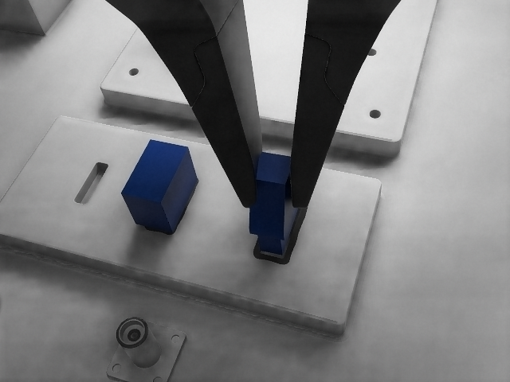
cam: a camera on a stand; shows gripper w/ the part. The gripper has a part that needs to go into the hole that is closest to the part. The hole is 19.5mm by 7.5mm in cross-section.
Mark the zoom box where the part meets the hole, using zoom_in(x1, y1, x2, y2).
zoom_in(220, 140, 390, 310)
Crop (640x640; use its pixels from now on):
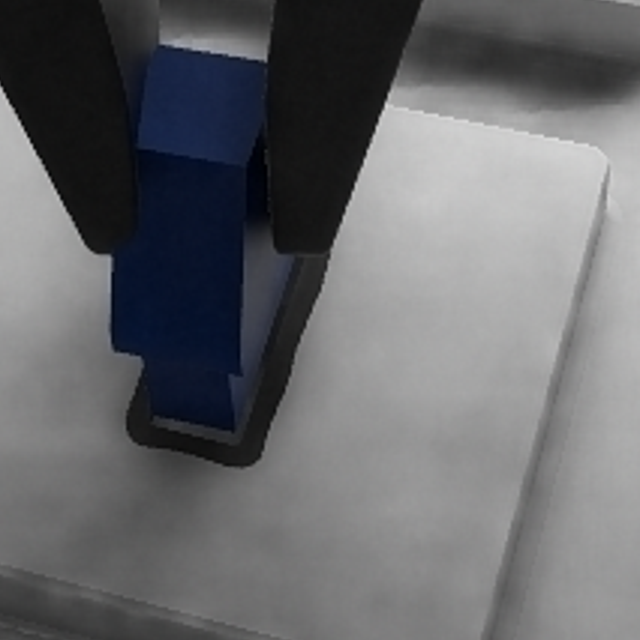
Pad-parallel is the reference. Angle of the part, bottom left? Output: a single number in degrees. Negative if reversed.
0
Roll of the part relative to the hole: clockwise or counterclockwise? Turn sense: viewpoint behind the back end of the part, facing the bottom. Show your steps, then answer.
Across its bottom, its midline runs from (184, 320) to (268, 336)
Matched to the hole, that would run from (185, 319) to (267, 337)
So it's rolled about 2° counterclockwise
So: counterclockwise
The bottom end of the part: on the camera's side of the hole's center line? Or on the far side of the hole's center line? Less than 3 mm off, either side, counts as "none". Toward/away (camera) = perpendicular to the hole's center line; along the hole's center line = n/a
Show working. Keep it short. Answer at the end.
Bottom at (226, 328), hole at (230, 332)
Gap along the axis ≈ 0.8 mm
Pushed straight in, it lands at (227, 334)
Its miss has a component of 2.0 px towards the camera
Scale that way ≈ 10.76 px/mm
Offset = 2.0 / 10.76 = 0.2 mm
So: none
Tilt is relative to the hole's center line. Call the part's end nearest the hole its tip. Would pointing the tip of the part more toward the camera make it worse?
Yes
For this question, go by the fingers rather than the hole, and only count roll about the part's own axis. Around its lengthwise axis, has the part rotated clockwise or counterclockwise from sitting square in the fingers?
clockwise
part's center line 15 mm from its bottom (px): (212, 207)
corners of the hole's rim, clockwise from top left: (222, 223), (311, 243), (239, 447), (146, 424)
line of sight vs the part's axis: 36 degrees
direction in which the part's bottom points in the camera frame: [0.10, 0.64, 0.76]
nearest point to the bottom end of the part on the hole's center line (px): (230, 326)
